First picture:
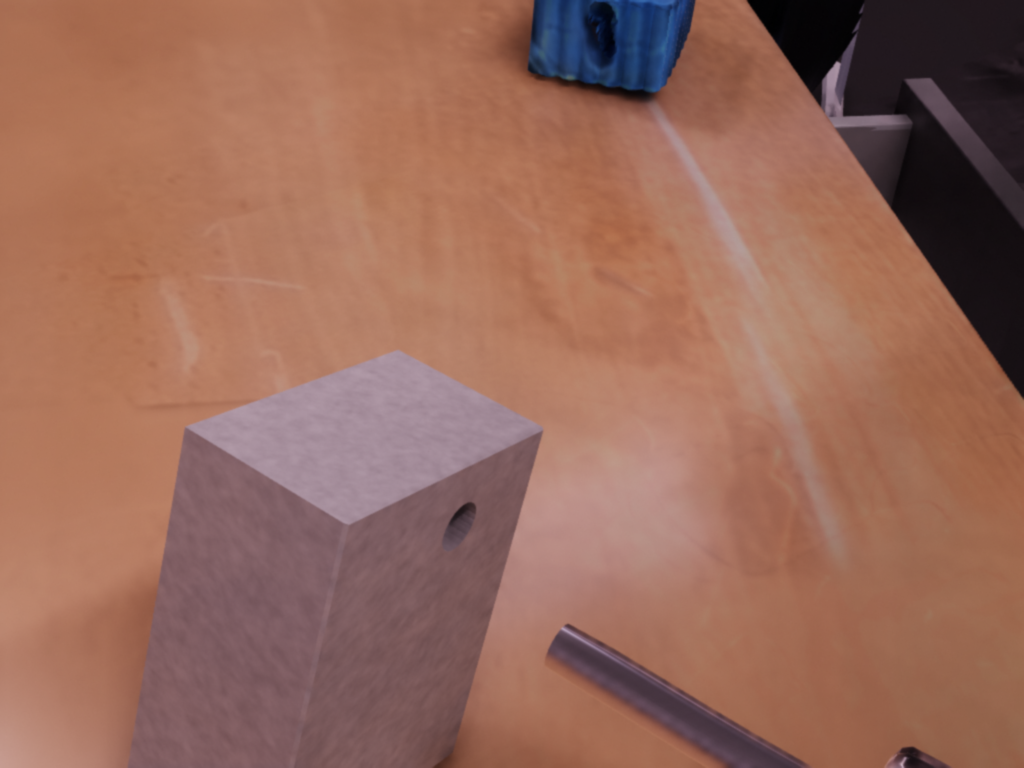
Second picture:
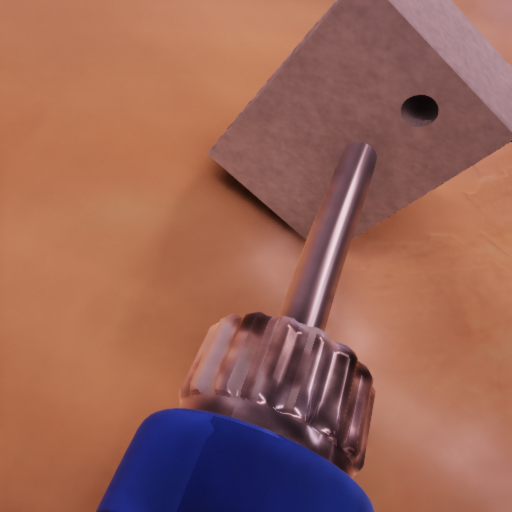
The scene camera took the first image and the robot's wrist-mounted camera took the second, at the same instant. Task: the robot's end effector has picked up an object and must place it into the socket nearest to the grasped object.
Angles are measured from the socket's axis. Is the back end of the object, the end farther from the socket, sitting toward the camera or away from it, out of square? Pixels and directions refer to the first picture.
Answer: Away from it
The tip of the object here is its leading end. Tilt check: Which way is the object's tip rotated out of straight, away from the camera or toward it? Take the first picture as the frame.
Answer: The tip is rotated 5° toward the camera.
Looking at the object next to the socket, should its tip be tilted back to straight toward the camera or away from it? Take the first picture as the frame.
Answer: Its tip should be tilted back away from the camera.
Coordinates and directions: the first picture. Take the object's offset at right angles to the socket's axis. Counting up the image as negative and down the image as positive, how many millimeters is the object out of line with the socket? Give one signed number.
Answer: +8 mm
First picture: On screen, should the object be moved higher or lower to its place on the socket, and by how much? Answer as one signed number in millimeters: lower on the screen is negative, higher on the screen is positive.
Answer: +8 mm
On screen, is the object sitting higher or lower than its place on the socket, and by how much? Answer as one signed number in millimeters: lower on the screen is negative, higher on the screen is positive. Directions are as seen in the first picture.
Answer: -8 mm
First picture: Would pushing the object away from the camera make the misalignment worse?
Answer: No
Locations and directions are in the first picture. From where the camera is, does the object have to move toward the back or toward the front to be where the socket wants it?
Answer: back
